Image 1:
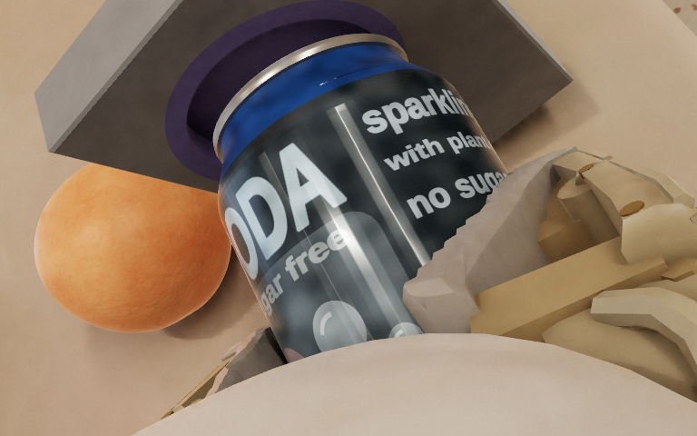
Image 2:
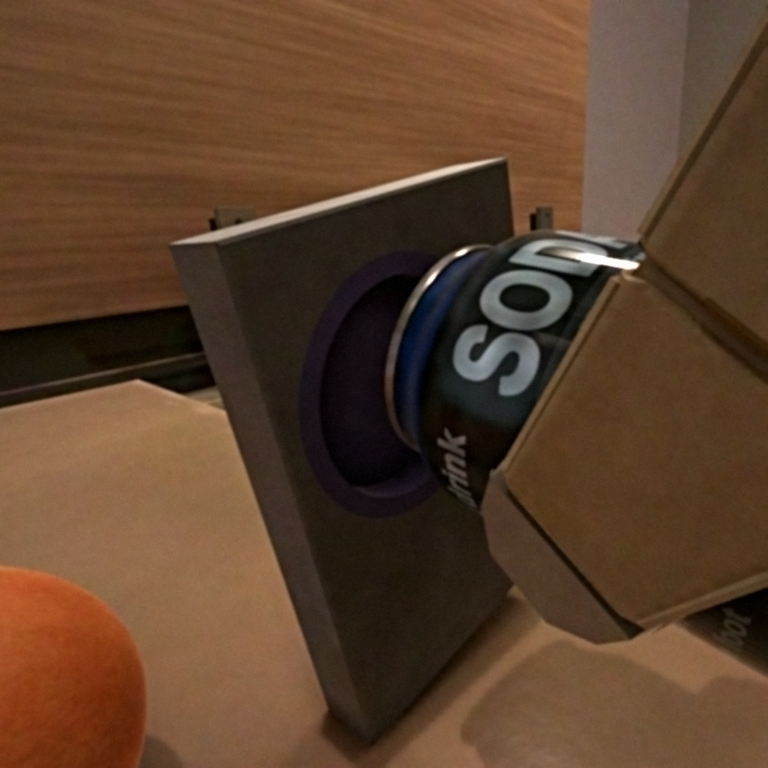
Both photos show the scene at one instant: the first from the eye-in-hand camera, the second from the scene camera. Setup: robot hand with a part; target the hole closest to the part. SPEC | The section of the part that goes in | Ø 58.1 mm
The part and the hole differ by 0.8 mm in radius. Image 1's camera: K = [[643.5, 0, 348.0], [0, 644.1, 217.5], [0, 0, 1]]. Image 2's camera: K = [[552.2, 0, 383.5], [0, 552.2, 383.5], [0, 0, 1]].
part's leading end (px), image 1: (311, 106)
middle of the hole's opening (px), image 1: (291, 104)
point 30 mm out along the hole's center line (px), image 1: (332, 188)
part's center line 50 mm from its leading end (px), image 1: (402, 275)
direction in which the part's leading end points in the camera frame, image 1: [-0.44, -0.85, 0.30]
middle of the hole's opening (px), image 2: (408, 387)
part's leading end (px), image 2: (459, 352)
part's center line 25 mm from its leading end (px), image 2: (545, 382)
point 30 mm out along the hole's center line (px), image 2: (504, 408)
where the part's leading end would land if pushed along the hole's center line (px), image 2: (425, 348)
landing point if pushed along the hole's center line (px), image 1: (295, 74)

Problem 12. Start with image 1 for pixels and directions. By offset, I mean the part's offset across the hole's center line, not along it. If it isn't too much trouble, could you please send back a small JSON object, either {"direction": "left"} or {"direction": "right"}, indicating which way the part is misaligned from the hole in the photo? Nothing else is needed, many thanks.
{"direction": "right"}

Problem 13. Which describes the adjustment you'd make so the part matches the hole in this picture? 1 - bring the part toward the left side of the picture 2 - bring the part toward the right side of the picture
1

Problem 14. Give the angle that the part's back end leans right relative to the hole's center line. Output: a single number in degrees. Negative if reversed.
2

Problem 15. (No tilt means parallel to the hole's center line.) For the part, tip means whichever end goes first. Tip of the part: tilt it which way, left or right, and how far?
2° to the right

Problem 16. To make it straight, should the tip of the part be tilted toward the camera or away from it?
The tip should be tilted 9° away from the camera.

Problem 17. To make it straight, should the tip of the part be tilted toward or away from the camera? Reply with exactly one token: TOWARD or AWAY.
AWAY

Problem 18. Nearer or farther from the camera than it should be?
nearer

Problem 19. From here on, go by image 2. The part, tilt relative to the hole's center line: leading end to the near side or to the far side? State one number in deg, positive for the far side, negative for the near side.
-2

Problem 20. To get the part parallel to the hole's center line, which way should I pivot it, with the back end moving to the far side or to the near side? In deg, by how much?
near side, 2 deg
